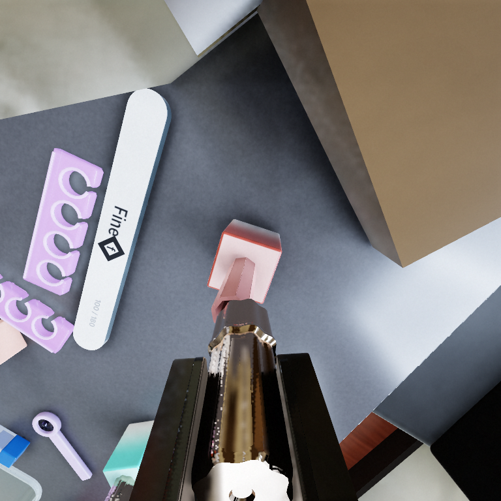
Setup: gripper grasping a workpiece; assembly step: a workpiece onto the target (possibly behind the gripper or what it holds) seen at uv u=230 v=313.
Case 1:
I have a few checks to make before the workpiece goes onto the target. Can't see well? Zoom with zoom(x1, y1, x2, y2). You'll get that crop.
zoom(160, 230, 370, 440)
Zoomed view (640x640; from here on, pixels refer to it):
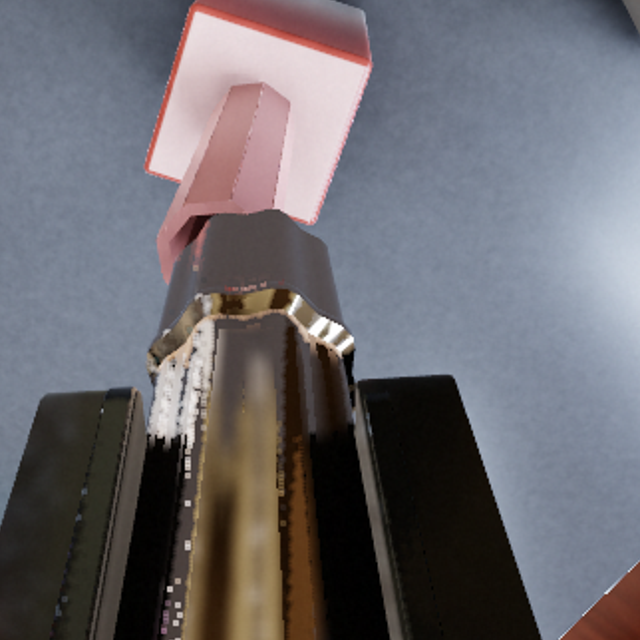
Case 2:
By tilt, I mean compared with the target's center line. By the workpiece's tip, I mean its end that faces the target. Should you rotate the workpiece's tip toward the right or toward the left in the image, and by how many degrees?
Toward the right, 5°
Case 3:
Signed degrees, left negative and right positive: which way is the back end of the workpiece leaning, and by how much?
+5°
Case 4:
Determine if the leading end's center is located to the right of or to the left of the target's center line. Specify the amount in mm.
5 mm right
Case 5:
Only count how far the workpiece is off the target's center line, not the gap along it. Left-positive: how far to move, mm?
5 mm
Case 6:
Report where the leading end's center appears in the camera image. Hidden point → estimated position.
[253, 280]
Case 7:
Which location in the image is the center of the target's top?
[215, 254]
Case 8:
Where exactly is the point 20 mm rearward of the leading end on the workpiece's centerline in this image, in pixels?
[253, 414]
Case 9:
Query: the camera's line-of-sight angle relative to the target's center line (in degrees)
29
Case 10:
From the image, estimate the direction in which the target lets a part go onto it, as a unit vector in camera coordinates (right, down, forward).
[0.07, -0.26, 0.96]
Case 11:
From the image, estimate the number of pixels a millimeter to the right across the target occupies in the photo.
9.1
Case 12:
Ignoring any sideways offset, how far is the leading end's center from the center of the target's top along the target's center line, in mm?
4 mm
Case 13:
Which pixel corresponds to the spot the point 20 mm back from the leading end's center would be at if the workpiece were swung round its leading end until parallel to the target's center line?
[230, 408]
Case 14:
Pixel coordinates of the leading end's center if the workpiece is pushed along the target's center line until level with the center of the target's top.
[257, 258]
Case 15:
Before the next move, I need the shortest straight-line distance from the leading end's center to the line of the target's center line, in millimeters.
5
